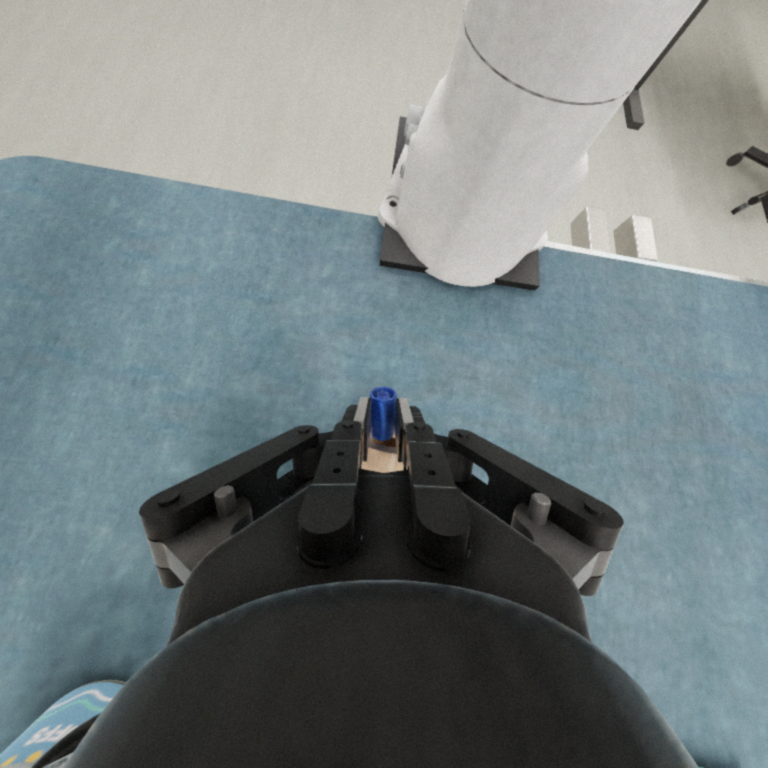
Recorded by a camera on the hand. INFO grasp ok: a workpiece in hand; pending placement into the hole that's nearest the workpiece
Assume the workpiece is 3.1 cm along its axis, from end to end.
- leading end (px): [382, 433]
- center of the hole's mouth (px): [389, 441]
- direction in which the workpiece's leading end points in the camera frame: [-0.02, 0.87, 0.50]
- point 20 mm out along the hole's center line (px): [394, 411]
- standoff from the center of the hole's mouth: 4.7 mm
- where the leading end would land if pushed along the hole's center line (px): [381, 440]
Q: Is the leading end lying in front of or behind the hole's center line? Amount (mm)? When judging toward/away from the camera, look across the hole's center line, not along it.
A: Unclear from this view: probably between 9.0 mm in front and 1.0 mm behind. I'd look again from closer, or from another side.
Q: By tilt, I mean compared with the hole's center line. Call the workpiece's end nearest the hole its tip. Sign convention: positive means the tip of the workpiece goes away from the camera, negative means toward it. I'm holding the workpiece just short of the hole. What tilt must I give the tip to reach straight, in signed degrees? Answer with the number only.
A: -26
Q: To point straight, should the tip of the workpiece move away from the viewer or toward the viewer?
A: toward
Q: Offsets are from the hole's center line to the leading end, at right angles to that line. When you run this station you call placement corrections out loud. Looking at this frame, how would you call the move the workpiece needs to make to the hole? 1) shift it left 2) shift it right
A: 2
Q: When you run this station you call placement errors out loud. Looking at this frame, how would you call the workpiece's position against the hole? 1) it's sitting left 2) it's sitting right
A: 1
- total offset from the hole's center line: 5.3 mm
